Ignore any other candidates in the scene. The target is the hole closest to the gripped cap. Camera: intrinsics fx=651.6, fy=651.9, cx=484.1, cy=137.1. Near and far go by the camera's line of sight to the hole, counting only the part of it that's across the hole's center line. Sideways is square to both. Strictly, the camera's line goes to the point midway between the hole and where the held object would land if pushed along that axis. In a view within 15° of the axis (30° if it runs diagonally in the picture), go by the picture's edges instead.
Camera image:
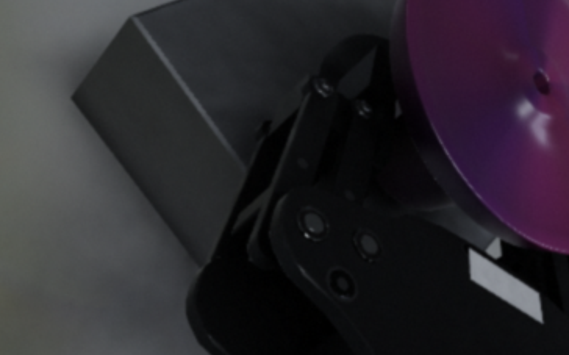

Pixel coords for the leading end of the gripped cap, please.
[415, 147]
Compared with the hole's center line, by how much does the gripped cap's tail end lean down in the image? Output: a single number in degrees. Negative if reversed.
1
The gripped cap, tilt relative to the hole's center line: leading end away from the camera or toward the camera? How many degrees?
toward, 1 degree
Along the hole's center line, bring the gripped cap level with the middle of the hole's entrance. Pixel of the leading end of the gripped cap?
[381, 164]
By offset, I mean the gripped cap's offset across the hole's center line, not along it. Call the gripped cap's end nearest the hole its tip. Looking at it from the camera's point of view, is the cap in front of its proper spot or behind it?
front
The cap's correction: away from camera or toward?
Away from the camera.
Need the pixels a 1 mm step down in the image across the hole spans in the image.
3.3
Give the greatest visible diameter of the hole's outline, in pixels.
155 px
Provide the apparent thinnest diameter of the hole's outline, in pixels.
112 px
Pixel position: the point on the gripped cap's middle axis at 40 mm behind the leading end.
[522, 92]
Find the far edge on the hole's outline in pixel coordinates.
[432, 80]
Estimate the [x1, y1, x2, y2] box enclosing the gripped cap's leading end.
[360, 85, 464, 211]
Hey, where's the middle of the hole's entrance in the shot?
[386, 104]
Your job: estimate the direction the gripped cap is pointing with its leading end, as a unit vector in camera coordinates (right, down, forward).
[-0.70, 0.33, 0.64]
